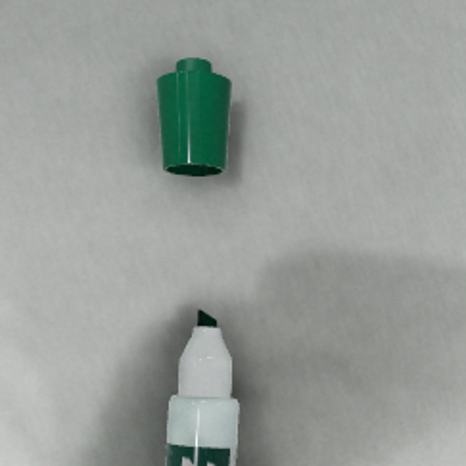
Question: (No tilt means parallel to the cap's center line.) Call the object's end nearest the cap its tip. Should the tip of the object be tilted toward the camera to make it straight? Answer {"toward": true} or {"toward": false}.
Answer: {"toward": true}
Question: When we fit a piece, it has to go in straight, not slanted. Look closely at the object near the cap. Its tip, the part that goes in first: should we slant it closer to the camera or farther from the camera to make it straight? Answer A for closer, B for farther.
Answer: A
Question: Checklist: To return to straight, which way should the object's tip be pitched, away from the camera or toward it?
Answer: The tip should be pitched 7° toward the camera.
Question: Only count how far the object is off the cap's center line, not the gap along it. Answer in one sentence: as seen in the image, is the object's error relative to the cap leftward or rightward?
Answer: Its error is rightward.
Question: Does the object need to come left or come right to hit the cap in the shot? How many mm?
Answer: Left, 2.9 mm
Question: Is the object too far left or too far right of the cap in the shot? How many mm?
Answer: Right, 2.9 mm
